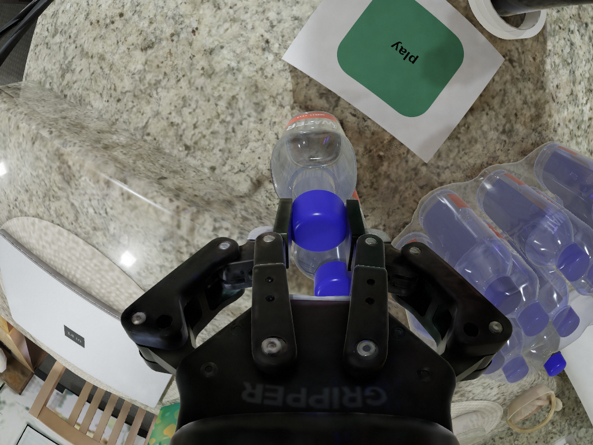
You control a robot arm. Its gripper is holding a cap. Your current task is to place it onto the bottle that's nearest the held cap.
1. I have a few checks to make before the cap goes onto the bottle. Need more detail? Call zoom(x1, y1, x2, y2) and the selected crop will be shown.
zoom(260, 160, 370, 270)
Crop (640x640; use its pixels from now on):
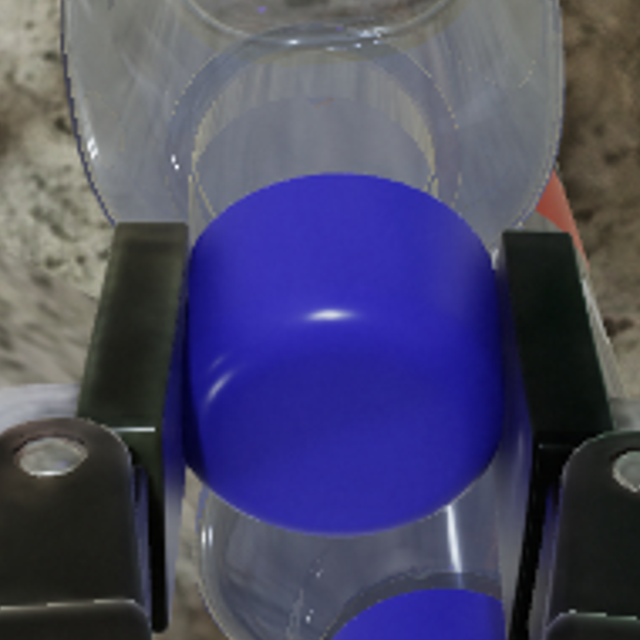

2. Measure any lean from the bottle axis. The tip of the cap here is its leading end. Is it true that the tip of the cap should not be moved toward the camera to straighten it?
Yes

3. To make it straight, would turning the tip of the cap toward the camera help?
No

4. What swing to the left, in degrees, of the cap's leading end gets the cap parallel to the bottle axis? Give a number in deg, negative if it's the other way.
0

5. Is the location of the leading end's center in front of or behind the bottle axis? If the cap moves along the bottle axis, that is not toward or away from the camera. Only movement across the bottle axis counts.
behind

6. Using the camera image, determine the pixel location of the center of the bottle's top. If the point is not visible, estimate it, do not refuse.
[312, 216]

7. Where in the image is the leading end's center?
[338, 297]

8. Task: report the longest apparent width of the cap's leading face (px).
316 px

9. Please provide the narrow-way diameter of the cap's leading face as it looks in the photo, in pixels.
239 px

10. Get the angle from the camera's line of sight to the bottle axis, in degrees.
23°

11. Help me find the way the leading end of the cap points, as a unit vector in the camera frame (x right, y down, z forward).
[0.05, -0.69, 0.73]

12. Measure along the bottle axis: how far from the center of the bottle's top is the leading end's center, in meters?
0.0065 m

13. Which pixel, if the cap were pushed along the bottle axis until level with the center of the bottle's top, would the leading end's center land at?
[338, 269]

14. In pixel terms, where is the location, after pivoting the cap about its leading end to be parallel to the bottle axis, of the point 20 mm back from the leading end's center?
[340, 397]

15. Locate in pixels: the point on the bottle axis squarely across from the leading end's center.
[311, 242]
